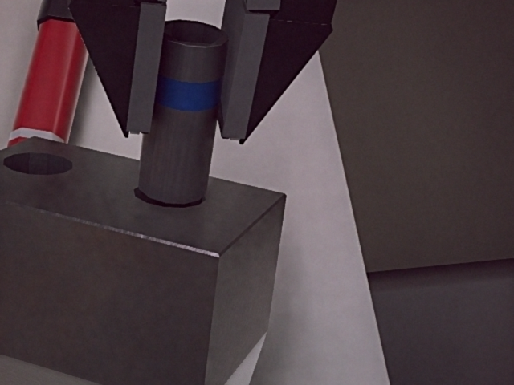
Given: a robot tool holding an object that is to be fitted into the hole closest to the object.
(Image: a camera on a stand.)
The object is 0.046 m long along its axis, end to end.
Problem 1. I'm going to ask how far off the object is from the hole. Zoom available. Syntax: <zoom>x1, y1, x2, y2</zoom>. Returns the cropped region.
<zoom>10, 0, 320, 310</zoom>
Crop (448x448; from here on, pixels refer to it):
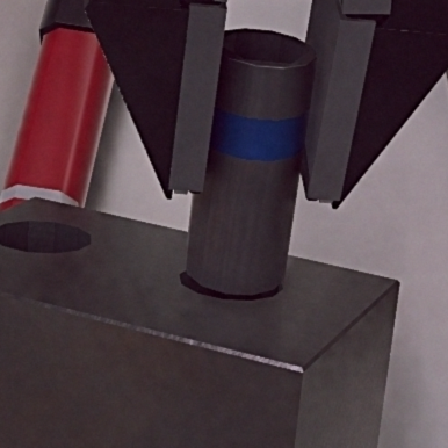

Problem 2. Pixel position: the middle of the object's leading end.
[234, 270]

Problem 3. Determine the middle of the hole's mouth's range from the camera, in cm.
28.7 cm

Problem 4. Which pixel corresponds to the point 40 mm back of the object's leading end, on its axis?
[259, 78]

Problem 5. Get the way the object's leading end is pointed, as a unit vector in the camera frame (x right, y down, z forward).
[-0.15, 0.87, 0.47]

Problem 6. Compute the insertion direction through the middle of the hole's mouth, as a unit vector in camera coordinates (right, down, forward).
[-0.12, 0.94, 0.33]

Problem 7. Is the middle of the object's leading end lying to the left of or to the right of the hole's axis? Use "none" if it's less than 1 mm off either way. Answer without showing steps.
none

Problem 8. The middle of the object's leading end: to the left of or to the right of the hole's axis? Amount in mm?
0 mm

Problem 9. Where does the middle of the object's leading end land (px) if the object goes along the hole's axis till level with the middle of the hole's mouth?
[232, 286]

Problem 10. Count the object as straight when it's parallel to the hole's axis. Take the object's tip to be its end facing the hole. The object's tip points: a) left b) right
a

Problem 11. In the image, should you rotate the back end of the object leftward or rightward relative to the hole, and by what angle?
Leftward, 2°

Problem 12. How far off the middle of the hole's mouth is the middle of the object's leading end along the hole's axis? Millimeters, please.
3 mm

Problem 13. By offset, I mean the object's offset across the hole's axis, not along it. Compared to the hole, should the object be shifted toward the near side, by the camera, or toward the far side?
Toward the far side, 2 mm.

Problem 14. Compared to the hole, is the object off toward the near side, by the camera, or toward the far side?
Toward the near side, 2 mm.

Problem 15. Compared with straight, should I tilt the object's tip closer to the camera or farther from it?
Closer to the camera.

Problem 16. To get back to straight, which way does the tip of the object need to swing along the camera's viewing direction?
Toward the camera

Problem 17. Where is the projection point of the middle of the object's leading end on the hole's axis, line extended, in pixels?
[232, 266]
